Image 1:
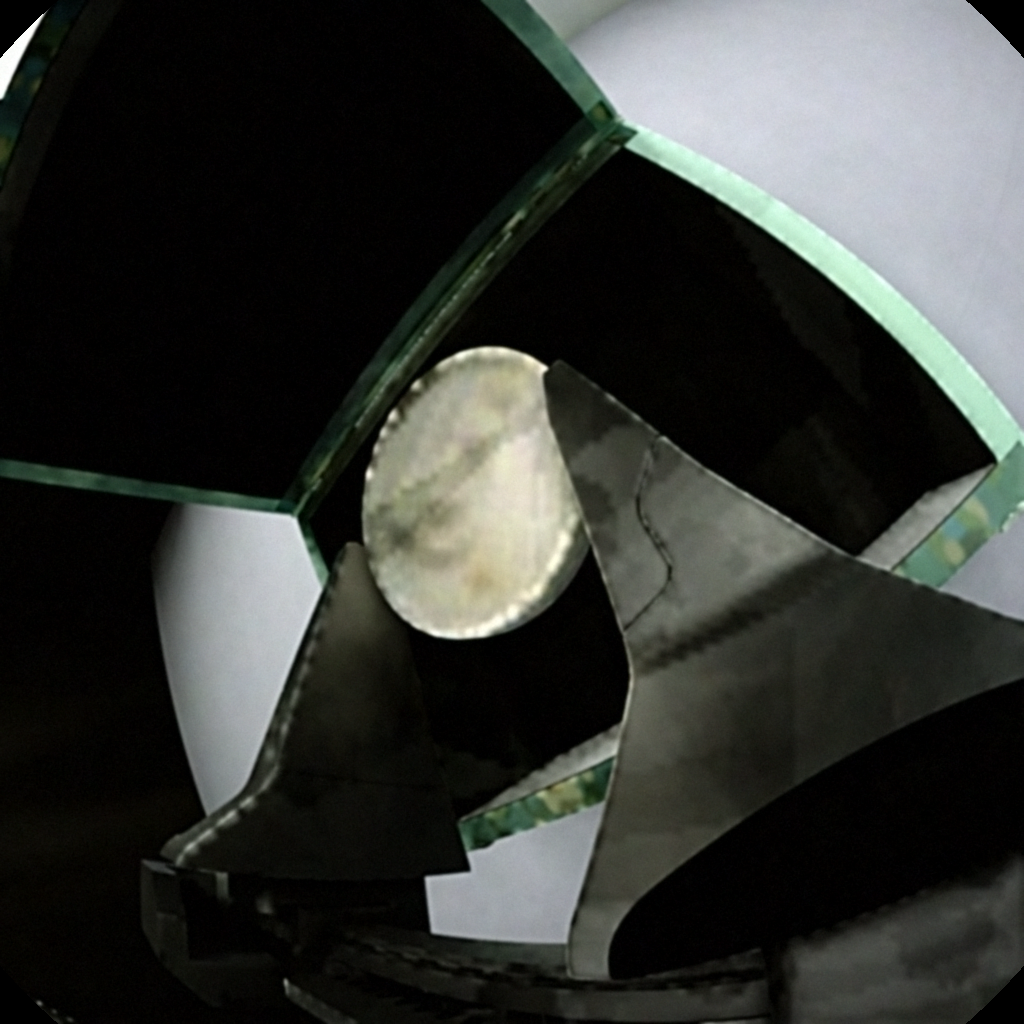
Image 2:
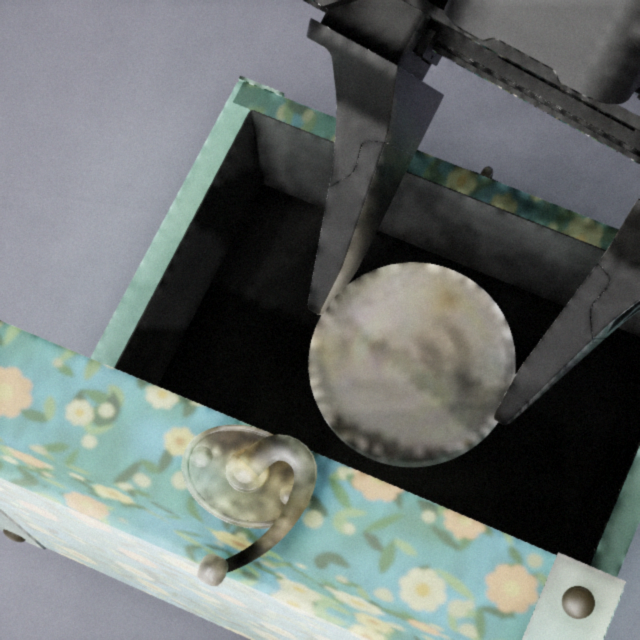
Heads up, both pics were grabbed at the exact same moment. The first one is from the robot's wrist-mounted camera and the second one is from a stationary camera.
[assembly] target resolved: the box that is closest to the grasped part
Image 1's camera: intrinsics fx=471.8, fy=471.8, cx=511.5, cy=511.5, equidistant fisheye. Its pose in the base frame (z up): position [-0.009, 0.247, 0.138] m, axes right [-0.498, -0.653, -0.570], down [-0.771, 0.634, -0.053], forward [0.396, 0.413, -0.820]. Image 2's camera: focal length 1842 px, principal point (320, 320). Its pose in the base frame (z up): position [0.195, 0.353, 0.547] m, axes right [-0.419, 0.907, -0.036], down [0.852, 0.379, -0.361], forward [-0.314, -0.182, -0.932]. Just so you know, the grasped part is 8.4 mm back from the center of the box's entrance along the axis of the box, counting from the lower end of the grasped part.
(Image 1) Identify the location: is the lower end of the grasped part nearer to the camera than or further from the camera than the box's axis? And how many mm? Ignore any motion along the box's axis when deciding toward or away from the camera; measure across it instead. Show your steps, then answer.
Image 1: leading end at (478, 493), box at (539, 499)
Image 2: leading end at (412, 368), box at (400, 349)
Let g be the gap along the axis, d the offset away from image 1's camera, and s the offset downward in image 1
s ≈ 0.5 mm
In image 1 it looks 12.3 mm out along the axis: 0.53 g + 0.85 d = 12.3
In image 2 it looks -5.1 mm out along the axis: 0.35 g - 0.88 d + 0.32 s = -5.1
Solving: g = 8.3 mm, d = 9.3 mm
Answer: further, 9.3 mm
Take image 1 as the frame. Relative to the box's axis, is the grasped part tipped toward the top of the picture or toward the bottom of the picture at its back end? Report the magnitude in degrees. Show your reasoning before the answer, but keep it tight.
Leading end at (478, 493)
10 mm back along its center line: (443, 484)
If it were straight, that would be at (444, 489)
The difference has a component of 4.8 px toward the top of the picture
At about 5.38 px/mm, that's 4.8 / 5.38 = 0.9 mm
Its back end leans asin(0.9 / 10) = 5° that way, so its leading end points toward the bottom of the picture
Answer: up, 5 deg
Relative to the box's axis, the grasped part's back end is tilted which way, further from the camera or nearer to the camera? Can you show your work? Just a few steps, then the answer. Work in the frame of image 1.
Leading end at (478, 493)
10 mm back along its center line: (443, 484)
If it were straight, that would be at (444, 489)
The difference has a component of 2.3 px further from the camera
At about 3.89 px/mm, that's 2.3 / 3.89 = 0.6 mm
Its back end leans asin(0.6 / 10) = 3° that way, so its leading end points nearer to the camera
Answer: further
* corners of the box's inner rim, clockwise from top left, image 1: (622, 146), (998, 461), (453, 824), (309, 521)
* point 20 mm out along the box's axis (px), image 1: (477, 491)
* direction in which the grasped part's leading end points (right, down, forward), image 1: [0.60, 0.15, 0.78]
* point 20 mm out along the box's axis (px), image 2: (400, 324)
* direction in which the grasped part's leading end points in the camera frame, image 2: [0.10, 0.28, 0.95]
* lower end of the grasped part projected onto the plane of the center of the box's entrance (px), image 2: (412, 378)
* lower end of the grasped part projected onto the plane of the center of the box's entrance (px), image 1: (502, 497)
